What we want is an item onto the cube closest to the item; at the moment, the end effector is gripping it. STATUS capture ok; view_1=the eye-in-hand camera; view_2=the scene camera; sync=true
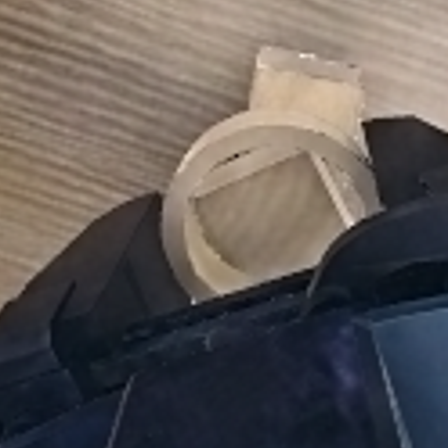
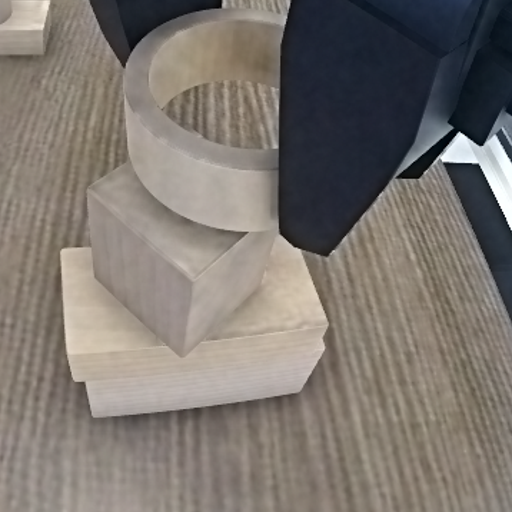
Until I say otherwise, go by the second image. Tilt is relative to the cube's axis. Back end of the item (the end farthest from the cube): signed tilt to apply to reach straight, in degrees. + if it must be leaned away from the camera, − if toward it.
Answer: 4°
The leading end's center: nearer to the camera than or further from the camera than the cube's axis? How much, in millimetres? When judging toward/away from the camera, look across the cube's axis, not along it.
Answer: further, 3.8 mm
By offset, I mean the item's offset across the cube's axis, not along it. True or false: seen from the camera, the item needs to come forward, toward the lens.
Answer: True
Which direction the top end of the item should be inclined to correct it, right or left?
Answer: It should be inclined to the right.
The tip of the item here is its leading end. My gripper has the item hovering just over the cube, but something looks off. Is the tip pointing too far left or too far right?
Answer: Too far right.
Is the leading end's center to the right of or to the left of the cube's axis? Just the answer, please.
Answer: right
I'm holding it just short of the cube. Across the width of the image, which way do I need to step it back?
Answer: To the left.
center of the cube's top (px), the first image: (276, 230)
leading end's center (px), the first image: (276, 205)
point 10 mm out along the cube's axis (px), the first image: (275, 243)
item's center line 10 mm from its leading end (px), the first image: (276, 222)
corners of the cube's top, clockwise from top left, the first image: (187, 201), (310, 144), (364, 258), (244, 311)
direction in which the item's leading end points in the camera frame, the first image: [-0.06, -0.28, 0.96]
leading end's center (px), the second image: (240, 138)
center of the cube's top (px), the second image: (189, 192)
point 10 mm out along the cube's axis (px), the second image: (193, 154)
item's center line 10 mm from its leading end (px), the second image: (245, 97)
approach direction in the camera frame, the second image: [-0.19, 0.72, 0.67]
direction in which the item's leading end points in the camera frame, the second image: [-0.13, 0.68, 0.72]
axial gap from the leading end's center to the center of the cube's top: 12.2 mm
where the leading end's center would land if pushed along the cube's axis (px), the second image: (231, 184)
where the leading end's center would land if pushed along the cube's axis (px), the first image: (278, 191)
